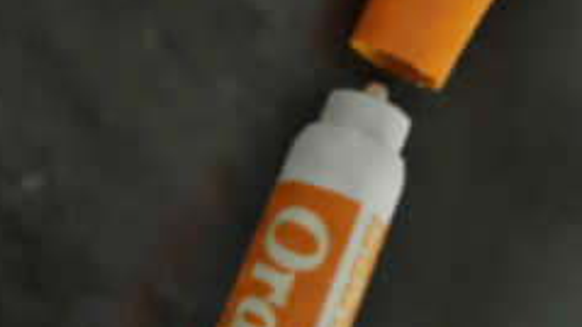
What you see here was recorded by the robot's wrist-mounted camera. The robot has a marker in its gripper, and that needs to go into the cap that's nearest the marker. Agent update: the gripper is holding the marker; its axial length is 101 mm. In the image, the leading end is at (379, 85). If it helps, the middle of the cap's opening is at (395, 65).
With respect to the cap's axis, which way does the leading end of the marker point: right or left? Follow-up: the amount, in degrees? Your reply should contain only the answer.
5.5° left

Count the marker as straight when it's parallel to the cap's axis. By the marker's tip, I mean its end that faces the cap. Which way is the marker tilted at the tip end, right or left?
Left
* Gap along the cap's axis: 4 mm
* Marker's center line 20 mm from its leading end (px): (331, 209)
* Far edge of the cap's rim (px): (391, 71)
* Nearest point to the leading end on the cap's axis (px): (383, 87)
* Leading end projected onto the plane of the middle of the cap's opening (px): (391, 62)

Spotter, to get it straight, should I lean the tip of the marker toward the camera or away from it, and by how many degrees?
Toward the camera, 12.4°
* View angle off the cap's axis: 80.5°

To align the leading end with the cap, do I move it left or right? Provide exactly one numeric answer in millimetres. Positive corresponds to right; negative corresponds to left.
1
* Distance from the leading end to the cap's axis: 1 mm
